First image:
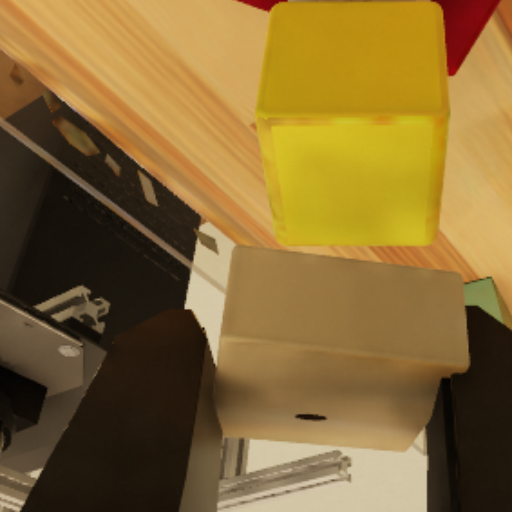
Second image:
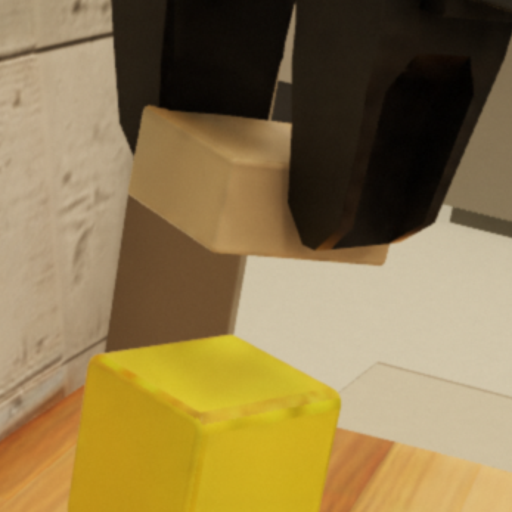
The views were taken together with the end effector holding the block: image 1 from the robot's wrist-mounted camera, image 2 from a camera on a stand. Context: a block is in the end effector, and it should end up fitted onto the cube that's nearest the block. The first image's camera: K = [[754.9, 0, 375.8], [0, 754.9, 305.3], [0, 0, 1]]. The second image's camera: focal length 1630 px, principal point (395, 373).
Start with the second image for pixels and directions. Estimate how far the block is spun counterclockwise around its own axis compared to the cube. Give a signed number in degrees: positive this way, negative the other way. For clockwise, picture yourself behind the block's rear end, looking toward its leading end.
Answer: -13

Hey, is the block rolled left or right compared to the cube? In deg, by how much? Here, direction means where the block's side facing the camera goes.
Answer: left, 13°

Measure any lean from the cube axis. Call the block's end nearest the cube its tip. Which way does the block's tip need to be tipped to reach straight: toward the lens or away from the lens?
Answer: Away from the lens, by 3°.

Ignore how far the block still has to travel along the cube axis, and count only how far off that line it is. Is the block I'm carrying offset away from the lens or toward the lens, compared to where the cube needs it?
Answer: It's offset toward the lens.

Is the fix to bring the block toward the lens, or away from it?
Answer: Away from the lens, 2 mm.

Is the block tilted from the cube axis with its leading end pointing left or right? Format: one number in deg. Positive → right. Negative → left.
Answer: -2

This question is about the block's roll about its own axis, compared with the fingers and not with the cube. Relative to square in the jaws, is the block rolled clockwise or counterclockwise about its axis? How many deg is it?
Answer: clockwise, 11°

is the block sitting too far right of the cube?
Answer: yes

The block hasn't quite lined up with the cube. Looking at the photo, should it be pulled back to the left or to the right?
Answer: It should be pulled back to the left.
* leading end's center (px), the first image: (331, 314)
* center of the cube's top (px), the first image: (354, 192)
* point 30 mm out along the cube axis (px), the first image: (349, 352)
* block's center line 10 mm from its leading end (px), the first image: (329, 378)
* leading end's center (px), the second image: (254, 230)
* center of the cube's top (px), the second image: (219, 370)
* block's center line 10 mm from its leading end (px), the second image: (268, 166)
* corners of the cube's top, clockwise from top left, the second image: (90, 347), (234, 329), (346, 392), (202, 418)
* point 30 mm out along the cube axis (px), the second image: (251, 186)
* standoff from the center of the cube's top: 24 mm
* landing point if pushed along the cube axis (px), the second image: (228, 377)
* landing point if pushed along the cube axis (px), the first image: (337, 190)
